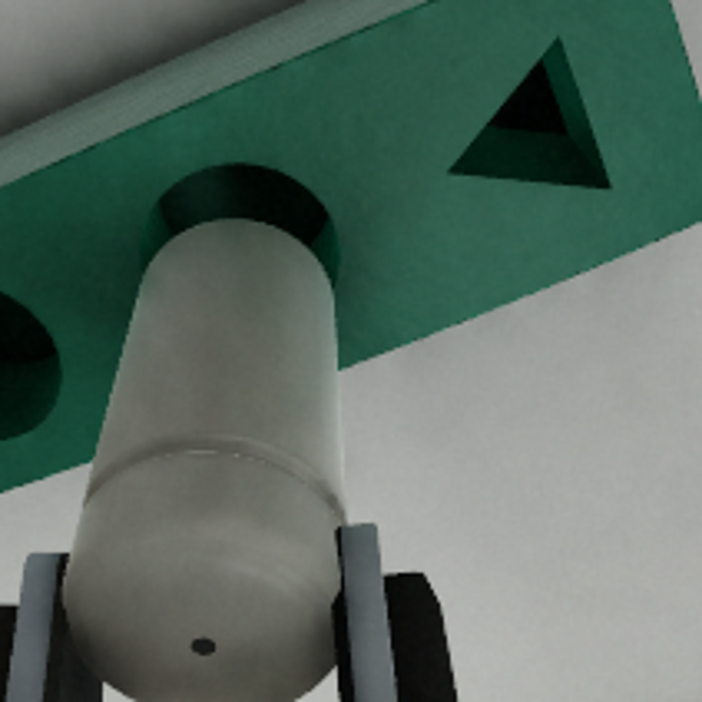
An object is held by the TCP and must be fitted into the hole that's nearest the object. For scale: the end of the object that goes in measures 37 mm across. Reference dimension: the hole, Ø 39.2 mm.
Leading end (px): [237, 301]
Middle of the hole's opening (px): [239, 258]
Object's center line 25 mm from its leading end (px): [229, 373]
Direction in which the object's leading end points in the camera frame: [-0.03, -0.38, 0.92]
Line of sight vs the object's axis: 30°
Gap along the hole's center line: 6.2 mm
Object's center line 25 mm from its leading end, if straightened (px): [231, 369]
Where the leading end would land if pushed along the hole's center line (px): [238, 286]
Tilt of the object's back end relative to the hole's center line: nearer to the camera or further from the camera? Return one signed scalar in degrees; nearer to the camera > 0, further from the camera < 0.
-2
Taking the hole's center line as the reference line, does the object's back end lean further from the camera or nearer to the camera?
Further
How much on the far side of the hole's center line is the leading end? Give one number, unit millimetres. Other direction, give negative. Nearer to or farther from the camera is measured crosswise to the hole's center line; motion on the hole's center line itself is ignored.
6.2
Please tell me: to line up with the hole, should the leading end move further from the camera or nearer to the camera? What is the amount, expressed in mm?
6.2 mm nearer
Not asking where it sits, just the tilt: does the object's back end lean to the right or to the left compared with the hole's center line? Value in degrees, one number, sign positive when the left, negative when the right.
1
